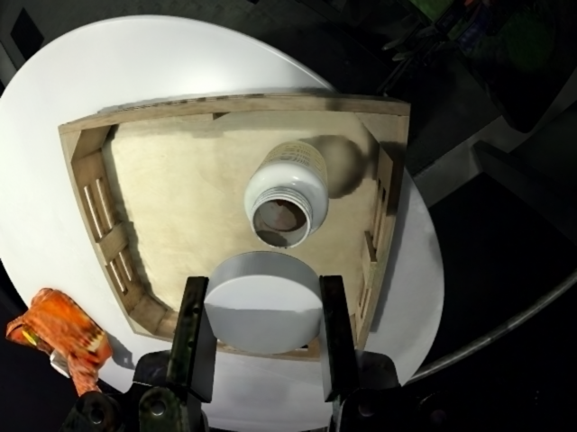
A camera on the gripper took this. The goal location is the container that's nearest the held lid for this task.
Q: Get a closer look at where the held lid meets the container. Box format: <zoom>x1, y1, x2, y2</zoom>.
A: <zoom>150, 90, 400, 340</zoom>
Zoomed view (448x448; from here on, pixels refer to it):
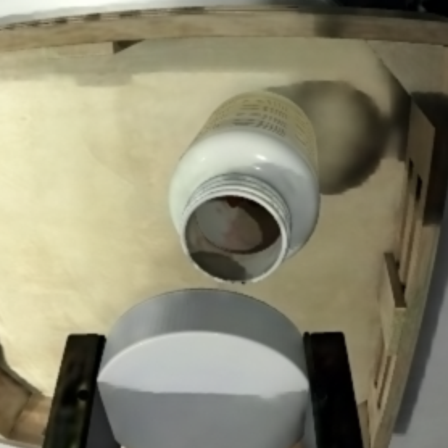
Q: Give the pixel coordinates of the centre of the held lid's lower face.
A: (205,370)
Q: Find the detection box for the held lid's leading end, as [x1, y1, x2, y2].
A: [103, 287, 309, 432]
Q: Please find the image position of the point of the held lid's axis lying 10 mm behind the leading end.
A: (204,409)
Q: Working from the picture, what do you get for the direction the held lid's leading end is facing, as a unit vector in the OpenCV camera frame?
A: [-0.03, -0.49, 0.87]
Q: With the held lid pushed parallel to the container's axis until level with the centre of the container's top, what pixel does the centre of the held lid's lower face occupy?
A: (247,208)
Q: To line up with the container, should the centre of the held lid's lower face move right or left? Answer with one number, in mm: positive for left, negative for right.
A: 1.9
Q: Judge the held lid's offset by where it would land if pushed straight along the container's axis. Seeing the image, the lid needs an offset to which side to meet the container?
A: The left
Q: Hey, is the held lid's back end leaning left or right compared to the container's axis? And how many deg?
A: right, 8 degrees
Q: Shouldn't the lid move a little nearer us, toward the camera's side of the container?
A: No
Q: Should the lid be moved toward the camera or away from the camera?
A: away from the camera
